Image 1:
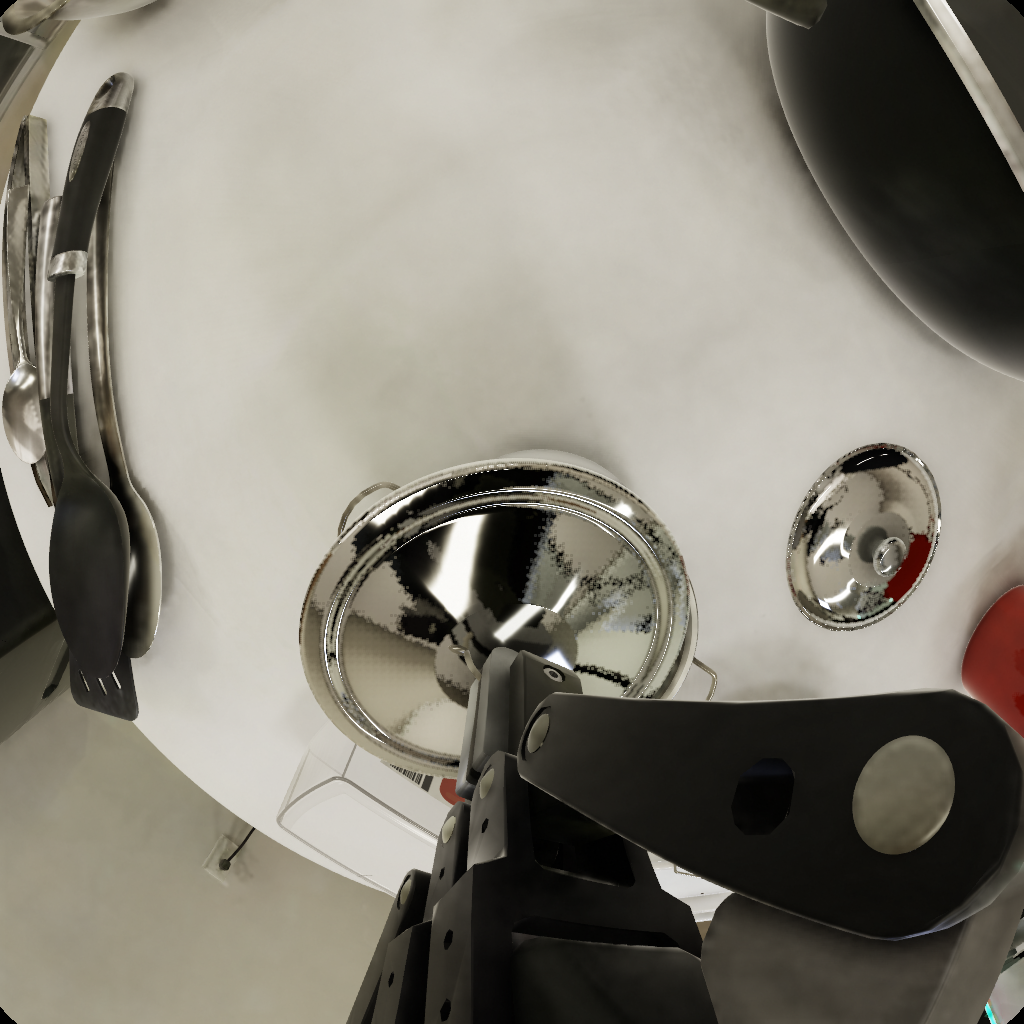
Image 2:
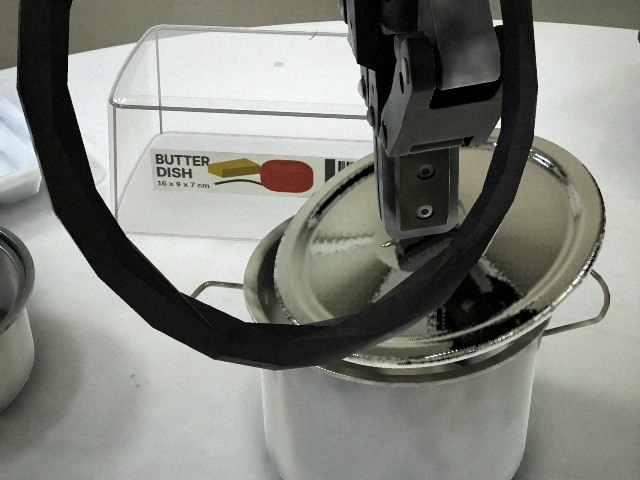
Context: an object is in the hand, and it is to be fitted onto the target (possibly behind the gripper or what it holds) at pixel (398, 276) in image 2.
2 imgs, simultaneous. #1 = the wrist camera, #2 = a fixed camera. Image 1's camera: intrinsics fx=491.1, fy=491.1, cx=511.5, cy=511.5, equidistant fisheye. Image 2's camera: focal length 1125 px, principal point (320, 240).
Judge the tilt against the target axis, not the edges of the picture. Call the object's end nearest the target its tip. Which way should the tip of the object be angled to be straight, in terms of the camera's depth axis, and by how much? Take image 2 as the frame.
Toward the camera, 7°
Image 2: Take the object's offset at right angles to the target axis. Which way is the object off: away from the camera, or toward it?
toward
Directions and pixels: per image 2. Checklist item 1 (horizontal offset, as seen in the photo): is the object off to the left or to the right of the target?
Right
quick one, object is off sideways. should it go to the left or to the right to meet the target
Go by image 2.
to the left
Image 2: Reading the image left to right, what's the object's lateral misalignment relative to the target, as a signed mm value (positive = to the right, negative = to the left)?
+10 mm
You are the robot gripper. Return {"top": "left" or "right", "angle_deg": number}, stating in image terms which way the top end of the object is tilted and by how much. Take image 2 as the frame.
{"top": "left", "angle_deg": 16}
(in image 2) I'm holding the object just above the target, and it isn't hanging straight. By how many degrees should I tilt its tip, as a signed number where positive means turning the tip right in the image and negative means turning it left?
-16°
